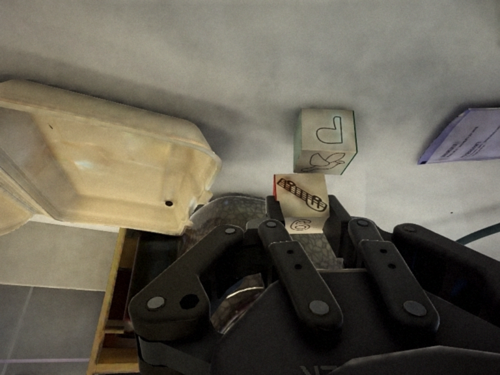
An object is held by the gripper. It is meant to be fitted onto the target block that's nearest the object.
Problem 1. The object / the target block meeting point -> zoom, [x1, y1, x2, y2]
[230, 80, 400, 250]
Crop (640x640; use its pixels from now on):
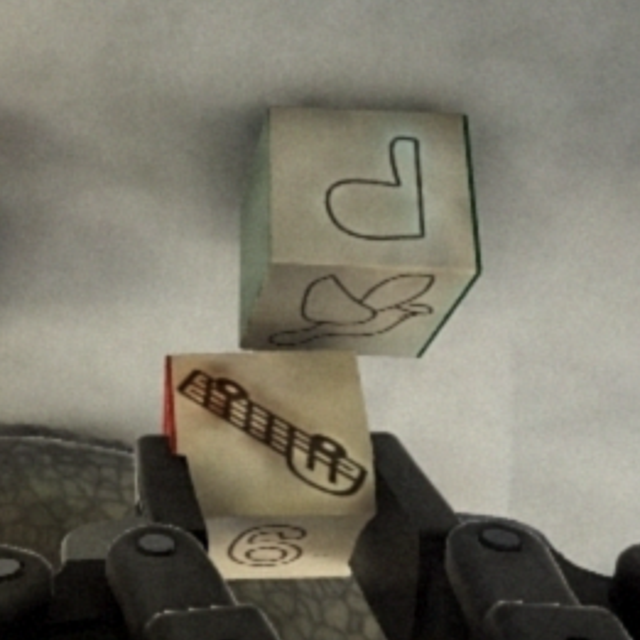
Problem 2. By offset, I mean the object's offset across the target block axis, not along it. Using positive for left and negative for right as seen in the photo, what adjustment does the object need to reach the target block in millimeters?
-16.5 mm
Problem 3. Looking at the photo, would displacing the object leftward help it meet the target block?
No
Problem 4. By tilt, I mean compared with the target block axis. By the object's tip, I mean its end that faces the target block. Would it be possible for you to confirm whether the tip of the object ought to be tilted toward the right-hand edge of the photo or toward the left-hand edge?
It ought to be tilted toward the right-hand edge.
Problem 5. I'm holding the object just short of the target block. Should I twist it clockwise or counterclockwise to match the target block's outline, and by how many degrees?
Clockwise, 4 degrees.
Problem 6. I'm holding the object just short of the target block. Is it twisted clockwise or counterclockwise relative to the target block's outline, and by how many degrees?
Counterclockwise, 4 degrees.
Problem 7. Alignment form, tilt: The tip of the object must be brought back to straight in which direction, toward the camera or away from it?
The tip must be brought back 4° toward the camera.
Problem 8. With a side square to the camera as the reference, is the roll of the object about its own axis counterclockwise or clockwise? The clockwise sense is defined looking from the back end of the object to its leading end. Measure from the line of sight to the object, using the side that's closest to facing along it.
clockwise
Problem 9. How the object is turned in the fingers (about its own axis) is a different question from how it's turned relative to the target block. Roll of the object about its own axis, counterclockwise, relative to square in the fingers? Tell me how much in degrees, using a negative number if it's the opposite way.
4
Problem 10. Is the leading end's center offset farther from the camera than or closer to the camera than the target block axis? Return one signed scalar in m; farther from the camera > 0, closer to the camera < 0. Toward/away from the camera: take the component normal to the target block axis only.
0.0155
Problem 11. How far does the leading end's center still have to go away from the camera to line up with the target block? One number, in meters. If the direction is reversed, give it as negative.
-0.0155
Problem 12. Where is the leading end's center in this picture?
(252, 393)
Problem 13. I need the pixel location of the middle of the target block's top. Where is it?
(350, 314)
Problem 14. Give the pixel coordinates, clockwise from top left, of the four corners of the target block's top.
(268, 261), (483, 272), (420, 360), (237, 350)
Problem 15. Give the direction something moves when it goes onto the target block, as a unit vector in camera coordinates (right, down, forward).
[0.05, -0.92, 0.39]
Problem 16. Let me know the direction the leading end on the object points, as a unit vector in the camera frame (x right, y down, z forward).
[0.00, -0.88, 0.47]
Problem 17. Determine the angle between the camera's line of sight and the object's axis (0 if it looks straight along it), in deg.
62°
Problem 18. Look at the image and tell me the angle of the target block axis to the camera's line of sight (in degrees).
62°
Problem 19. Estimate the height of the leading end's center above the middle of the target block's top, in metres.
0.0061 m
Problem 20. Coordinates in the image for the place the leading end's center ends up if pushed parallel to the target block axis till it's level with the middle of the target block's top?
(251, 361)
